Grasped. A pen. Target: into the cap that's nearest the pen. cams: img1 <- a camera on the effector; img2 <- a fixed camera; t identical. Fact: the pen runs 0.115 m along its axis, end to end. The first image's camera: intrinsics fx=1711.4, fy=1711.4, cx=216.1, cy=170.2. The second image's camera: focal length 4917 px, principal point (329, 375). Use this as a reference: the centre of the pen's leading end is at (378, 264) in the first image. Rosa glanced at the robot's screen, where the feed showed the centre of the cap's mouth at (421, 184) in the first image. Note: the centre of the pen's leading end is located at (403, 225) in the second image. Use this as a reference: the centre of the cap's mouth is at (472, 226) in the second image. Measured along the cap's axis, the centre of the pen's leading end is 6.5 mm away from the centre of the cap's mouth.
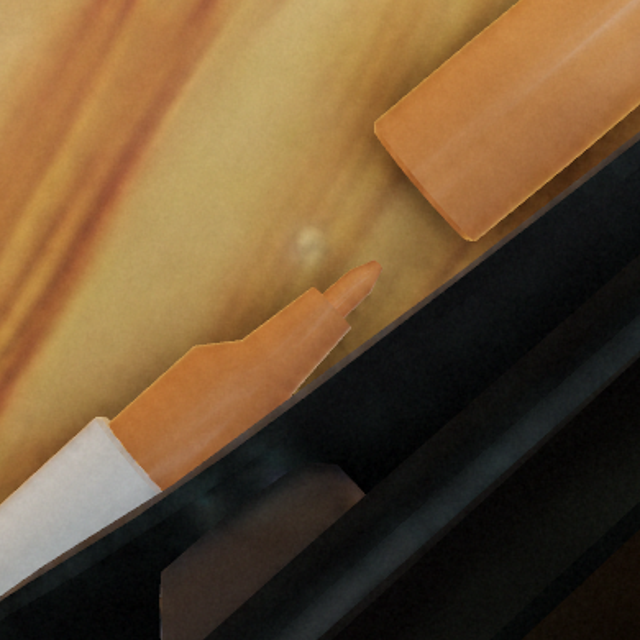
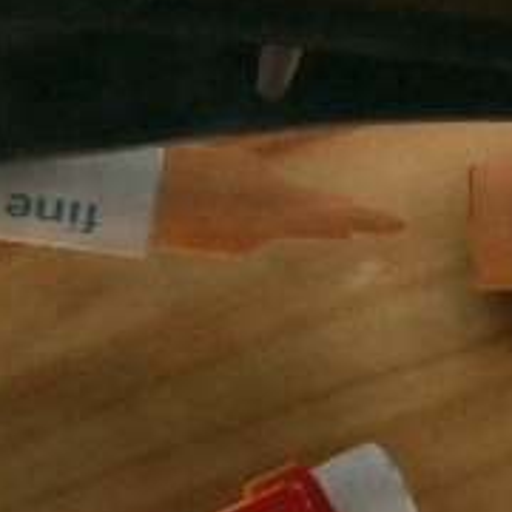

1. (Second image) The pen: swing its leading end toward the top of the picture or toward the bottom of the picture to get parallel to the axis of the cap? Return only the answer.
up

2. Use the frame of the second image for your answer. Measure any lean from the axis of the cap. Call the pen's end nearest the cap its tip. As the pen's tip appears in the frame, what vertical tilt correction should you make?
Tip tilted up

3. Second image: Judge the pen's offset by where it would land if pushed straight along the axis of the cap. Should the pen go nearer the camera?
No

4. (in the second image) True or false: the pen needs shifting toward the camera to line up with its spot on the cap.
False

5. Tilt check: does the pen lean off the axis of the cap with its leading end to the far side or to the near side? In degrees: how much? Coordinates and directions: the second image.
far side, 9°
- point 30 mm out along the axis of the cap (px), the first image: (140, 419)
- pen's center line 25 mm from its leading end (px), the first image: (143, 481)
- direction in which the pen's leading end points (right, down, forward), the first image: [0.74, -0.67, 0.07]
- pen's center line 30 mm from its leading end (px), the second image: (93, 186)
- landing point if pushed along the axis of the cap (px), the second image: (470, 223)
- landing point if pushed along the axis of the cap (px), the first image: (441, 211)

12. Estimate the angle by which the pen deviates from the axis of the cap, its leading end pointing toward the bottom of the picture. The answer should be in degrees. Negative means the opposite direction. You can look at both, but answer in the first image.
-3

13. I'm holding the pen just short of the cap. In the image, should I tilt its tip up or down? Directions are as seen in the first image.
Down
